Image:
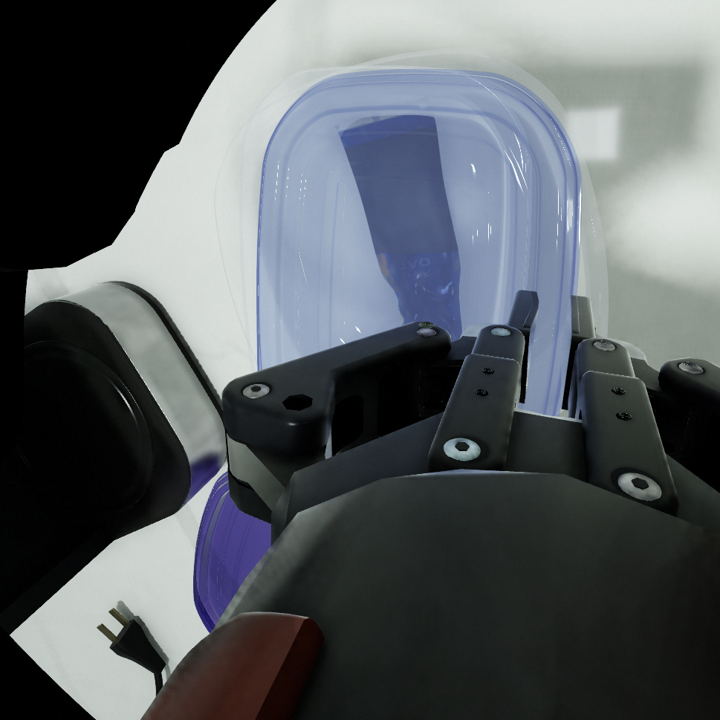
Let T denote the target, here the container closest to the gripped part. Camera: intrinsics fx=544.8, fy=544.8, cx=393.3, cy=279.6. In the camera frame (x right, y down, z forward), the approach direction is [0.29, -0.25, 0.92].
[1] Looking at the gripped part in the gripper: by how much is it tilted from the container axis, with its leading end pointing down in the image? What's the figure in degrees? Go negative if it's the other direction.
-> 4

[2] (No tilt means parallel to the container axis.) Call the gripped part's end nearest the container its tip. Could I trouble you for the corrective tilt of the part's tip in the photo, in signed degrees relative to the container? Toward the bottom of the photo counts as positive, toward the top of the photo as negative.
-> -4°

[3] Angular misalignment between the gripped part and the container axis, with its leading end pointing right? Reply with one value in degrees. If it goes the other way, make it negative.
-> 3

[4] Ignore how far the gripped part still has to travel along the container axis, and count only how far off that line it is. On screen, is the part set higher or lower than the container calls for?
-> lower

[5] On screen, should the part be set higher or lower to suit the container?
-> higher
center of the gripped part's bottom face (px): [399, 302]
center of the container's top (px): [369, 277]
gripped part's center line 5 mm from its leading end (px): [394, 305]
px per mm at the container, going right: 2.4
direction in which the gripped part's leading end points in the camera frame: [0.34, -0.17, 0.92]
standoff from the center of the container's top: 9 mm
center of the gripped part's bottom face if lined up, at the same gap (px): [361, 283]
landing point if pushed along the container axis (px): [405, 296]
